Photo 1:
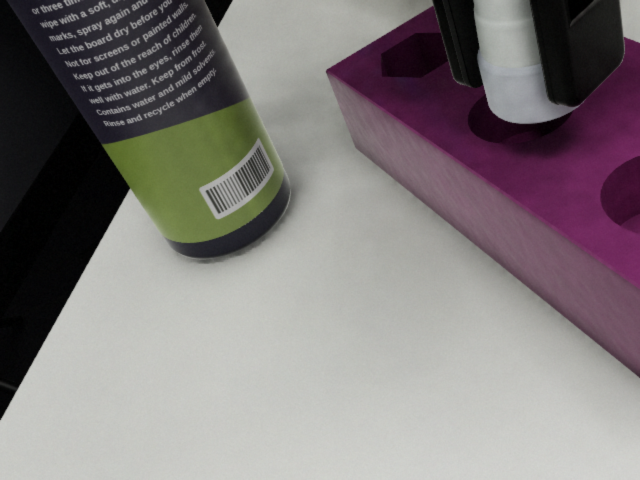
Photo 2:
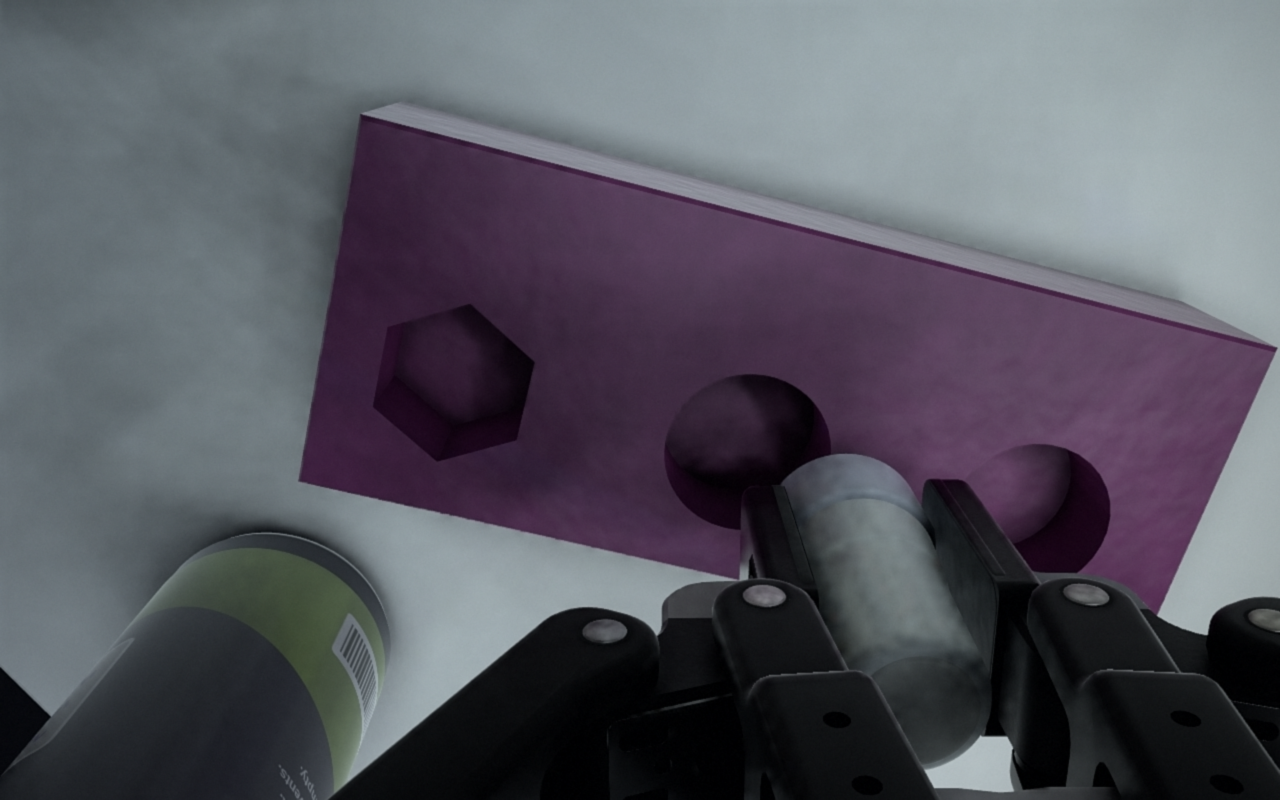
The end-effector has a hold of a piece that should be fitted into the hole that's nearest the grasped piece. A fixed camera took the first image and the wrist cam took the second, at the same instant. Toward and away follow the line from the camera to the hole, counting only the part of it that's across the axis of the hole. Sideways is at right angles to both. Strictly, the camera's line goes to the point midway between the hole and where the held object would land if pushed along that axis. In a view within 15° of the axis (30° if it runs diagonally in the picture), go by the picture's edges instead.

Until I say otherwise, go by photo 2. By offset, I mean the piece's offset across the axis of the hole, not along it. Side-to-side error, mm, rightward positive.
10.6 mm
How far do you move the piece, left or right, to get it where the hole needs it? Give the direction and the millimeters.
10.6 mm left
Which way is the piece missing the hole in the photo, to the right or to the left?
It's missing it to the right.
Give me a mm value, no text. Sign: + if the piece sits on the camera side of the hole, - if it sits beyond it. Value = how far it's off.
-11.3
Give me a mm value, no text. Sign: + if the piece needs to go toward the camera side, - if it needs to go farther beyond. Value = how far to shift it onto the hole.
11.3
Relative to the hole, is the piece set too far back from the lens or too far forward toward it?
Too far back from the lens, 11.3 mm.
